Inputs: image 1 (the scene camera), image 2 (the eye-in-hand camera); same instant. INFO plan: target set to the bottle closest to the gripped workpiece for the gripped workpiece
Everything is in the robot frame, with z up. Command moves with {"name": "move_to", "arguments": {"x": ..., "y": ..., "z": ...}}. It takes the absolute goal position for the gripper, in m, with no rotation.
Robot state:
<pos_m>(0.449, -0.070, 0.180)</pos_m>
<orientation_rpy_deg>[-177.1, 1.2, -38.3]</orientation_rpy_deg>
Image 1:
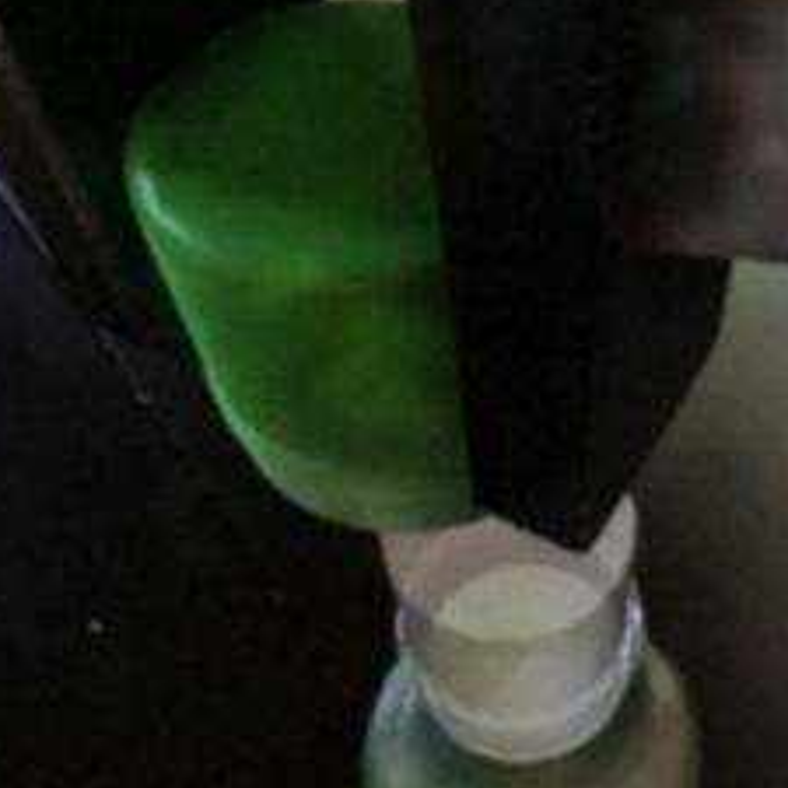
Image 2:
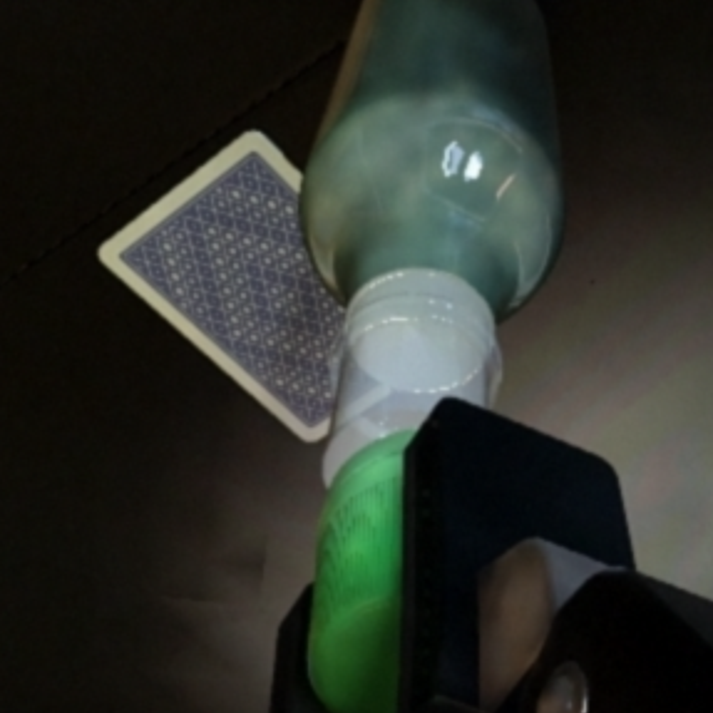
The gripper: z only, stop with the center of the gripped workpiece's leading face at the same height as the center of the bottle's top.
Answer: {"name": "move_to", "arguments": {"x": 0.449, "y": -0.070, "z": 0.167}}
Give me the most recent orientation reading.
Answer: [-177.1, 1.2, -38.3]
